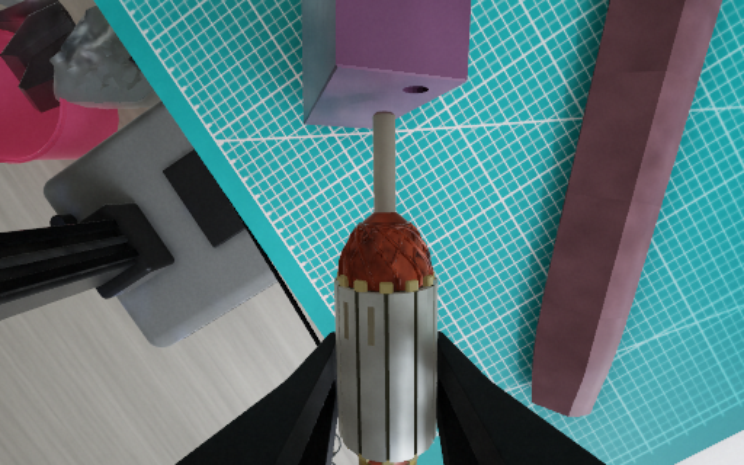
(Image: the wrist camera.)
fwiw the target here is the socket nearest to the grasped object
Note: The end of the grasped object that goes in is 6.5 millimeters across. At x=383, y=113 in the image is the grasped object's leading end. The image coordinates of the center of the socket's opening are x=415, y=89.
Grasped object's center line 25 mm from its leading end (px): x=384, y=200
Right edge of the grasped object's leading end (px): x=395, y=112
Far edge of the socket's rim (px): x=414, y=93
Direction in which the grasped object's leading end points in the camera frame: [-0.02, -0.99, -0.12]
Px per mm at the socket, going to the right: 3.6
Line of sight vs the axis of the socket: 75°
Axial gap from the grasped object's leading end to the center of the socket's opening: 6 mm
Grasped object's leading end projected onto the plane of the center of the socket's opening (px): x=384, y=92
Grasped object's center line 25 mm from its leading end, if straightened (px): x=382, y=200

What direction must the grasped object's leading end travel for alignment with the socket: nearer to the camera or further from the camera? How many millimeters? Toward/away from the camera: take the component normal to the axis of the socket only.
2 mm nearer

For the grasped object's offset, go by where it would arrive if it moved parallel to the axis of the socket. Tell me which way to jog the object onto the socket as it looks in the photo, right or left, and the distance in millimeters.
Right, 9 millimeters

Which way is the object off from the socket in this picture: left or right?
left

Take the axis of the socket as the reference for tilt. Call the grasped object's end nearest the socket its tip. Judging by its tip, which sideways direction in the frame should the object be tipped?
Right

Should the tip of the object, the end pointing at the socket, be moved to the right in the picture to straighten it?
Yes
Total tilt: 2°
